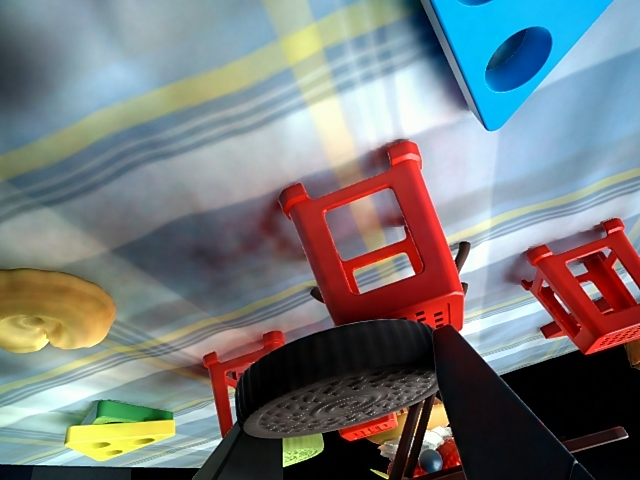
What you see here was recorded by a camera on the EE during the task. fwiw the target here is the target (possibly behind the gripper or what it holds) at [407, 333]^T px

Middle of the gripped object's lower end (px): (339, 366)
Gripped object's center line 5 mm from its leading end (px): (345, 389)
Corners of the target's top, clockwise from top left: (334, 333), (467, 288), (465, 332), (362, 366)
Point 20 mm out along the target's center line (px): (441, 422)
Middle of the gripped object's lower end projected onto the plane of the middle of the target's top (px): (334, 346)
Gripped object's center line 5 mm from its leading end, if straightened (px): (345, 389)

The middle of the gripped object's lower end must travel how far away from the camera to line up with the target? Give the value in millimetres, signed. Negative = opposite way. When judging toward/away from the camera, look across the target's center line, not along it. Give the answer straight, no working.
6.0

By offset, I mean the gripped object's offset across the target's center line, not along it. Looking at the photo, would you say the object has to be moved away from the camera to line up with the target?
Yes

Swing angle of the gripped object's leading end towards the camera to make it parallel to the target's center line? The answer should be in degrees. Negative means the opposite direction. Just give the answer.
1

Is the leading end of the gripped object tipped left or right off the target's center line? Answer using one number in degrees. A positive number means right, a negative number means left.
0
